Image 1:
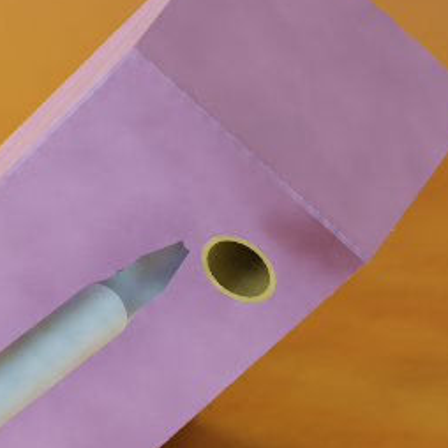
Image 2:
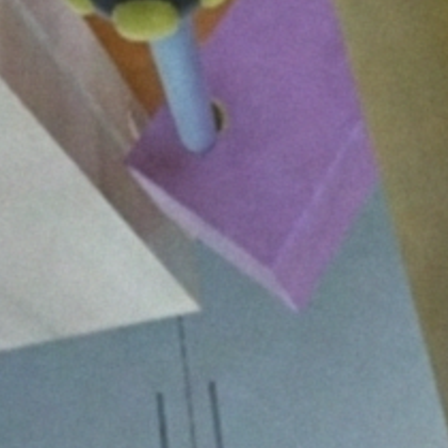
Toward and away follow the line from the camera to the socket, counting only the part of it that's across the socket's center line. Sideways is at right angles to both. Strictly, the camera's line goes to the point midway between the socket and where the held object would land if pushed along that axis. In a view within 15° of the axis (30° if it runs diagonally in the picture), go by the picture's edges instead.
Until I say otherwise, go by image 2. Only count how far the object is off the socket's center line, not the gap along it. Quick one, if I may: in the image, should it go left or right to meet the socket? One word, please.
left
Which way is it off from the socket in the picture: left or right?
Right
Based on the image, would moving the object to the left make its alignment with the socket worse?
No
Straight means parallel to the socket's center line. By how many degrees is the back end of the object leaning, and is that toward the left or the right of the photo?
9°, toward the right.
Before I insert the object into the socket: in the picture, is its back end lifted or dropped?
Dropped
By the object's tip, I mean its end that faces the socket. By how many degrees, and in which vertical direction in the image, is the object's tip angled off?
6° up
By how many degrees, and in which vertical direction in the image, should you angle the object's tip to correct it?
6° down
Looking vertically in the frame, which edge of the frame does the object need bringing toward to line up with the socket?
The top edge
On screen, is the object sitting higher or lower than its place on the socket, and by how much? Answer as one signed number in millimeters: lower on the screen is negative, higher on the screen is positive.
-8.2 mm
